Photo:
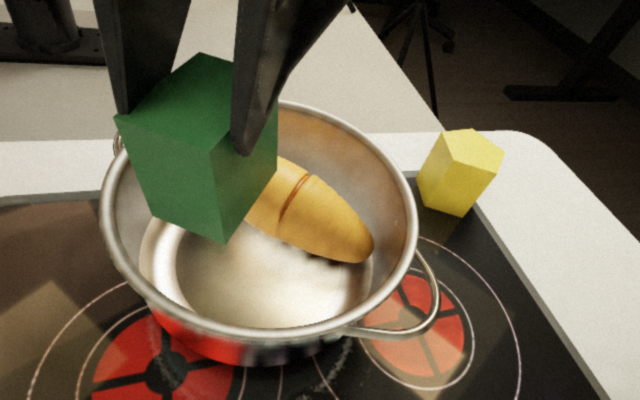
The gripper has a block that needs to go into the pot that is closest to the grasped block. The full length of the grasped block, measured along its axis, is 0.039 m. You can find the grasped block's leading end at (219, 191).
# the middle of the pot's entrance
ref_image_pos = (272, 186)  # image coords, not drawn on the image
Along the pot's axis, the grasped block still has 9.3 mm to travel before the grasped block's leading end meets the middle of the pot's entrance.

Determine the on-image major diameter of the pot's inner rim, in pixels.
305 px
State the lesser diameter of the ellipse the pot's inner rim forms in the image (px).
228 px
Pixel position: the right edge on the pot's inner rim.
(408, 197)
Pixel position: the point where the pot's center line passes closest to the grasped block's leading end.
(275, 169)
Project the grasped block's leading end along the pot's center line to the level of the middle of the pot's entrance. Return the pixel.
(219, 208)
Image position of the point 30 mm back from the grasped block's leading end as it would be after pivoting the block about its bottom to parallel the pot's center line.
(218, 121)
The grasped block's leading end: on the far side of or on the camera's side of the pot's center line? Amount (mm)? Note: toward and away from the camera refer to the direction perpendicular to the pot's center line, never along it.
Camera's side, 13 mm
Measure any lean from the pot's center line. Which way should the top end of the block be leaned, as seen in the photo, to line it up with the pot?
Right
